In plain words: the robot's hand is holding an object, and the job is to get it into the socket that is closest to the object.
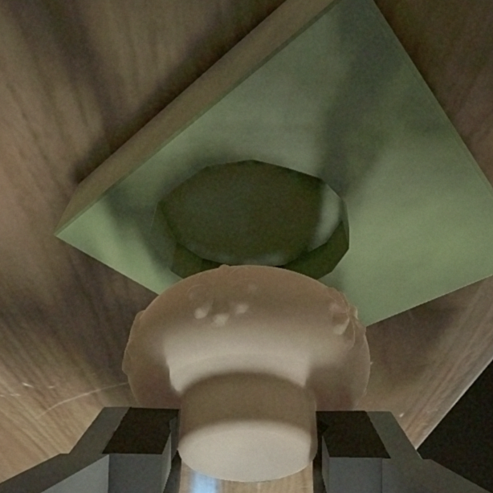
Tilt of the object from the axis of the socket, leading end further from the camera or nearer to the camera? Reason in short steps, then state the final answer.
Leading end at x=249, y=328
20 mm back along its center line: x=248, y=417
If it were straight, that would be at x=248, y=420
The difference has a component of 3.0 px nearer to the camera
At about 1.95 px/mm, that's 3.0 / 1.95 = 1.5 mm
Its tail end leans asin(1.5 / 20) = 4° that way, so its leading end points further from the camera
So: Further
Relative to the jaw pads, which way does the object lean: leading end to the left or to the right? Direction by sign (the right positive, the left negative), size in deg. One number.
-1
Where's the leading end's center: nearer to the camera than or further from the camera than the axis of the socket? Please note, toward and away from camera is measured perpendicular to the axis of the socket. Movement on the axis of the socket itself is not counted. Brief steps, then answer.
Leading end at x=249, y=328, socket at x=251, y=240
Gap along the axis ≈ 23.1 mm
Pushed straight in, it lands at x=250, y=252
Its miss has a component of 12.5 px further from the camera
Scale that way ≈ 2.41 px/mm
Offset = 12.5 / 2.41 = 5.2 mm
So: Further
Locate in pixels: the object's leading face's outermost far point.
x=249, y=379
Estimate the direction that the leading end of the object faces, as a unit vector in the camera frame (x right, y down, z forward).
[-0.01, -0.59, 0.81]
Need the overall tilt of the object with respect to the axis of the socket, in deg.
4
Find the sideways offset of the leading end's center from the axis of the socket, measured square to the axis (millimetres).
5.2
